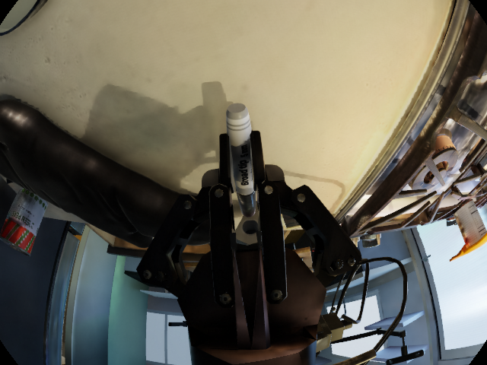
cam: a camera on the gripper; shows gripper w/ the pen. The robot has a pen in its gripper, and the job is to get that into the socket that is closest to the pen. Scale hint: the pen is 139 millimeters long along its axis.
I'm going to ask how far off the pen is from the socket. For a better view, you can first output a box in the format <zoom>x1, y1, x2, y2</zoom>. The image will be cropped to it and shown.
<zoom>200, 170, 300, 270</zoom>
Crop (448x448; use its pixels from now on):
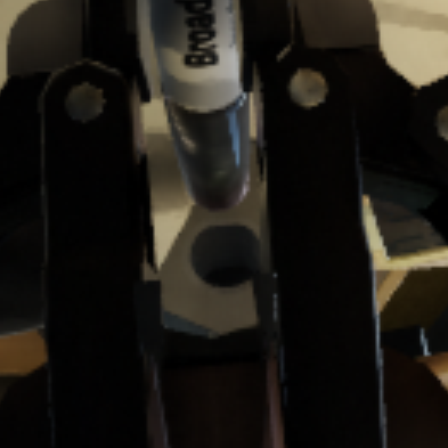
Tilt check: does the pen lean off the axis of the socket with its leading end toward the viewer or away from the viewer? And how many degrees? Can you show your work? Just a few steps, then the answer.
Leading end at (217, 185)
50 mm back along its center line: (205, 79)
If it were straight, that would be at (202, 69)
The difference has a component of 9.9 px toward the viewer
At about 3.8 px/mm, that's 9.9 / 3.8 = 2.6 mm
Its back end leans asin(2.6 / 50) = 3° that way, so its leading end points away from the viewer
Answer: Away, 3 degrees
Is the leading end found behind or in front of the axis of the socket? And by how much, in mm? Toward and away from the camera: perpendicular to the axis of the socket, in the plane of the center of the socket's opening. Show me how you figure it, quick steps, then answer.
Leading end at (217, 185), socket at (226, 254)
Gap along the axis ≈ 25.6 mm
Pushed straight in, it lands at (223, 229)
Its miss has a component of 24.8 px away from the viewer
Scale that way ≈ 3.19 px/mm
Offset = 24.8 / 3.19 = 7.8 mm
Answer: Behind, 7.8 mm
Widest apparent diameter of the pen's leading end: 60 px
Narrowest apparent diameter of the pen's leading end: 53 px
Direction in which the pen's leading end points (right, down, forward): [0.07, 0.57, 0.82]
